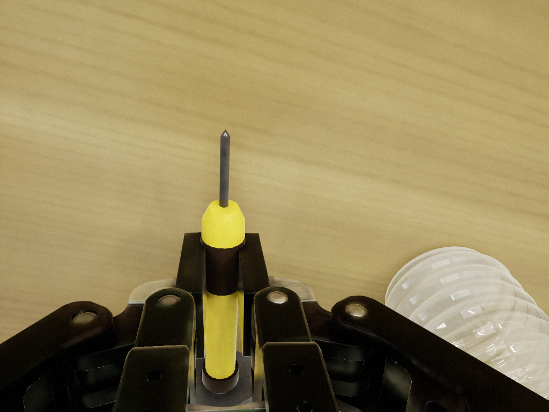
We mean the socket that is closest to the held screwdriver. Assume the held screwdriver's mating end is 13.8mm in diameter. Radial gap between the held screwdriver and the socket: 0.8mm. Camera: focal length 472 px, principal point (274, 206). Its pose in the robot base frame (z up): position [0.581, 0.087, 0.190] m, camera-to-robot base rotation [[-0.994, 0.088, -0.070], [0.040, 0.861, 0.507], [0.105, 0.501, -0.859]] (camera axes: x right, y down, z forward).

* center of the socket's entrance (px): (219, 376)
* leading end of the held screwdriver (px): (220, 382)
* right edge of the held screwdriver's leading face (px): (235, 382)
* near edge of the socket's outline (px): (219, 392)
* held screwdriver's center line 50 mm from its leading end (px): (222, 282)
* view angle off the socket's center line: 40.3°
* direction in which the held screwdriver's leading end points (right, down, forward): [-0.07, 0.86, 0.51]
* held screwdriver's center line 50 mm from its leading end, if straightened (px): (223, 281)
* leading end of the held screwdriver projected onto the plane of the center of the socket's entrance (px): (220, 386)
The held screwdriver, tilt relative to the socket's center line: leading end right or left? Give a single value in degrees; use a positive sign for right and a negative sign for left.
0.6
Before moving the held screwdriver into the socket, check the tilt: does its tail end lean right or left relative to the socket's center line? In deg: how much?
left, 0.6°
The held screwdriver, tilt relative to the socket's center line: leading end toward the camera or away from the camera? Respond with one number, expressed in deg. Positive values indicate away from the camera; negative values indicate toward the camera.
0.7
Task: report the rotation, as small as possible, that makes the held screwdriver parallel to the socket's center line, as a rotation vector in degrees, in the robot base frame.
[1, 0, -1]
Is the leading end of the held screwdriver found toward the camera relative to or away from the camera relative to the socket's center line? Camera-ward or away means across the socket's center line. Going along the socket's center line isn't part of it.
toward
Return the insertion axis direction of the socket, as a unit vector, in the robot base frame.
[0.12, 0.99, 0.00]
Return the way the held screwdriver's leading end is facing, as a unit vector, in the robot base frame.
[0.11, 0.99, -0.01]
